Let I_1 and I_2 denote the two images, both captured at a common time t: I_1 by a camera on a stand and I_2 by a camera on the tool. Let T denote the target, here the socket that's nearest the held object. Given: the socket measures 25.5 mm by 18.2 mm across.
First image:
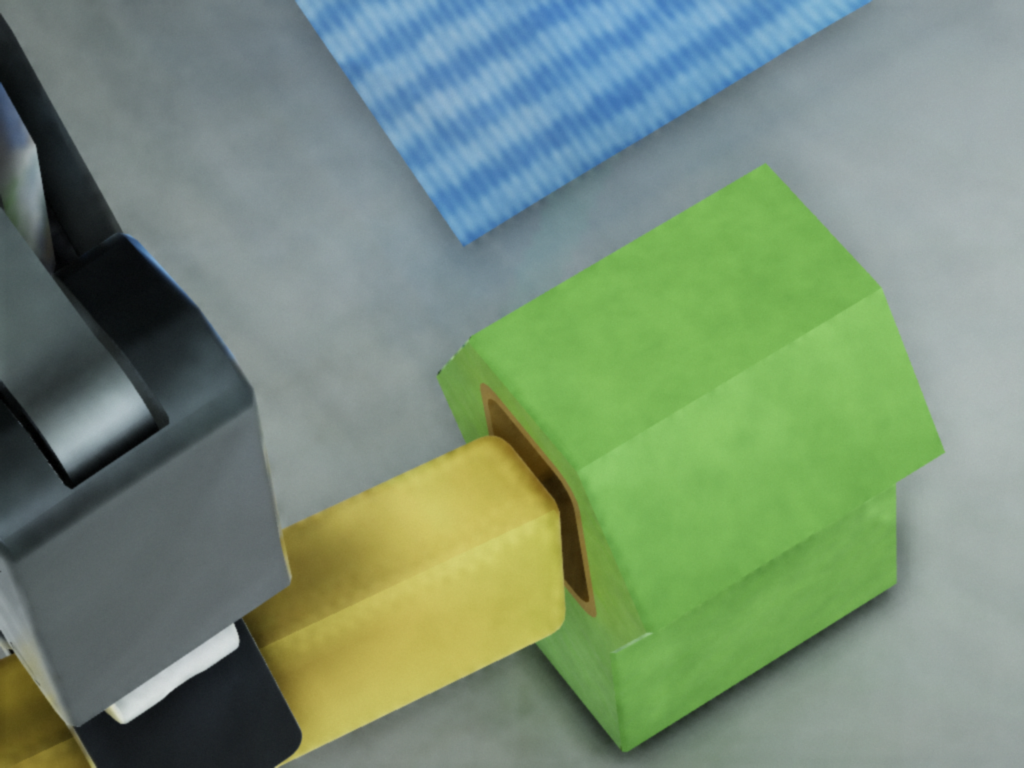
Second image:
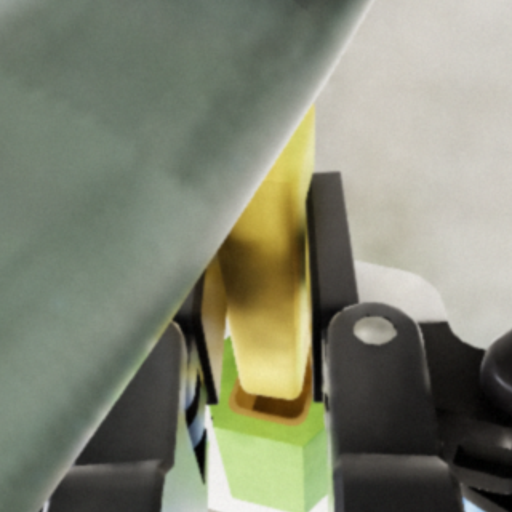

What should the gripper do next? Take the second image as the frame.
Tilt the held object's back end 7.3° away from the camera, pivoting on its leading end. Twist it 5.2° clockwise, as seen from its back end. Shift the held object 0.31 cm toward the camera. Then push it straight in.
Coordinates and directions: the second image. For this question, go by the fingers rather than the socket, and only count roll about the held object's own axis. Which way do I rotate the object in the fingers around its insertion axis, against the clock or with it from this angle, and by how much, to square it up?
Against the clock, 10.6°
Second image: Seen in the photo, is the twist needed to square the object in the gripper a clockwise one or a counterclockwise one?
It's a counterclockwise twist.
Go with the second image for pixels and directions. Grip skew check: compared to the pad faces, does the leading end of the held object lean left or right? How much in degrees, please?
Left, 0.3°
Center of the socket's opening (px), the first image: (538, 501)
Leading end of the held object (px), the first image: (537, 526)
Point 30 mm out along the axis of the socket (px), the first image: (322, 632)
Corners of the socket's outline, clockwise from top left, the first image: (485, 388), (571, 492), (591, 612), (508, 510)
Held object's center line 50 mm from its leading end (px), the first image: (159, 705)
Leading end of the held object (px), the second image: (277, 362)
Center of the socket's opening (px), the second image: (278, 374)
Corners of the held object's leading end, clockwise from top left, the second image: (257, 324), (310, 331), (298, 403), (241, 395)
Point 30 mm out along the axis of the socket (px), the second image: (271, 295)
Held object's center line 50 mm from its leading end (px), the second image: (266, 233)
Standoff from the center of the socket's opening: 0.12 cm
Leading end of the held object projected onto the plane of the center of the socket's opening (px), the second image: (277, 365)
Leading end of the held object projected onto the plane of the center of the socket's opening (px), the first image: (546, 521)
